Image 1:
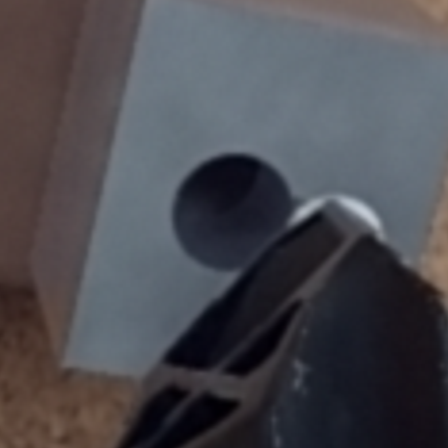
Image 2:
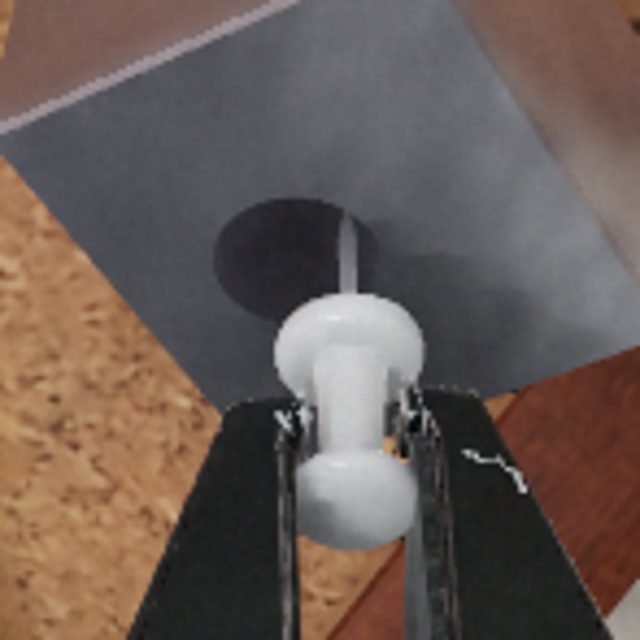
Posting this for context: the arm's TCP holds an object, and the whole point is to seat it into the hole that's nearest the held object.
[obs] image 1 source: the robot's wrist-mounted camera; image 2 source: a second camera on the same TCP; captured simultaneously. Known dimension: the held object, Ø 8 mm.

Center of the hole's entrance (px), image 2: (297, 263)
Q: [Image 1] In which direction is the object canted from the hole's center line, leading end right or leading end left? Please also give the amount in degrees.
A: Left, 2 degrees
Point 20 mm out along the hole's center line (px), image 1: (281, 296)
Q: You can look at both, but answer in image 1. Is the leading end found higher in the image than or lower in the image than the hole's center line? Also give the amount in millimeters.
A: Higher, 1.1 mm
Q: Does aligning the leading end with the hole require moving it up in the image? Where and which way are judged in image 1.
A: No
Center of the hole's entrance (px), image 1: (232, 212)
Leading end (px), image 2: (346, 209)
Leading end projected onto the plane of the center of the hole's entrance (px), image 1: (293, 195)
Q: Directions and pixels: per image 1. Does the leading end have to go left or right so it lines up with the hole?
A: Left
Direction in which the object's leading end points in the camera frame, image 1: [-0.27, -0.34, 0.90]
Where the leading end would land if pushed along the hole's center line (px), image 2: (346, 208)
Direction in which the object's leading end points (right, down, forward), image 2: [0.00, -0.68, 0.73]
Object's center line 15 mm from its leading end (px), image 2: (350, 391)
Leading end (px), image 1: (293, 195)
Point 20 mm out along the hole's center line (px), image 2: (276, 513)
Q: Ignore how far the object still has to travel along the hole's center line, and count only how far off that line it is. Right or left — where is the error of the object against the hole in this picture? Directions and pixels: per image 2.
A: Right
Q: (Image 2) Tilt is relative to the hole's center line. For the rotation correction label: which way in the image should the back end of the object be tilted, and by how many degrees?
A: Left, 3°
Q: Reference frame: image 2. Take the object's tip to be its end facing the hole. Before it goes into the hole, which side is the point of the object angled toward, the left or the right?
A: It's angled toward the left.
